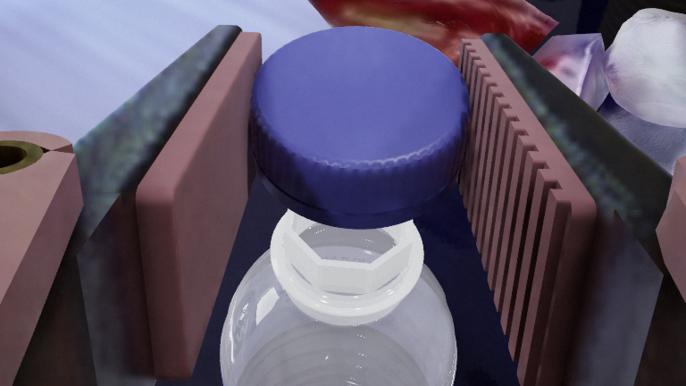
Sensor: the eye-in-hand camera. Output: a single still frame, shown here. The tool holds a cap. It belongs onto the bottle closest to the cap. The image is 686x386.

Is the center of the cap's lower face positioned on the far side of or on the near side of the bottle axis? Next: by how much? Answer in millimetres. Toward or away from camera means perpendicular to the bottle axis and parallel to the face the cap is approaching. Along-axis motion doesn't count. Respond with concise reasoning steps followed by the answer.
Leading end at (357, 148), bottle at (349, 215)
Gap along the axis ≈ 28.8 mm
Pushed straight on, it lands at (347, 259)
Its miss has a component of 43.2 px to the near side
Scale that way ≈ 4.24 px/mm
Offset = 43.2 / 4.24 = 10.2 mm
Answer: near side, 10.2 mm
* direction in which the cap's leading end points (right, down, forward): [-0.02, 0.66, 0.75]
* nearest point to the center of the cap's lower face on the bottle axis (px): (359, 103)
